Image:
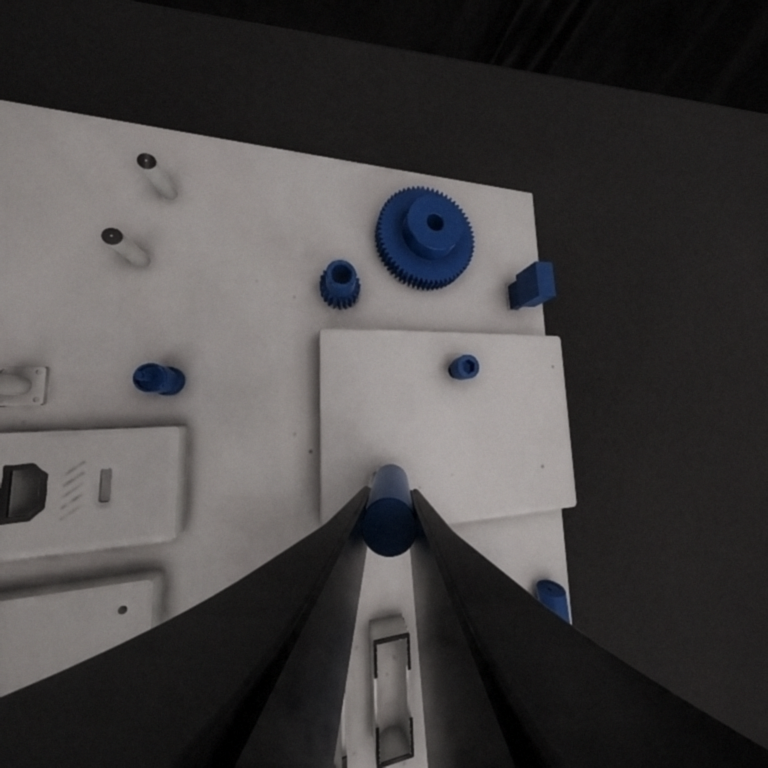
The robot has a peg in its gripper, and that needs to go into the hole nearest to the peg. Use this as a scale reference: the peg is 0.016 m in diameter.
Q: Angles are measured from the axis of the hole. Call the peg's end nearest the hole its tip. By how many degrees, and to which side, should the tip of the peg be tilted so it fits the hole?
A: 15° to the left

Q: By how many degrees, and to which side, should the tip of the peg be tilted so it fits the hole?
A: 15° to the left

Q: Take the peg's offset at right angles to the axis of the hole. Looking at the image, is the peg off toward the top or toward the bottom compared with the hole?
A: It's off toward the top of the image.
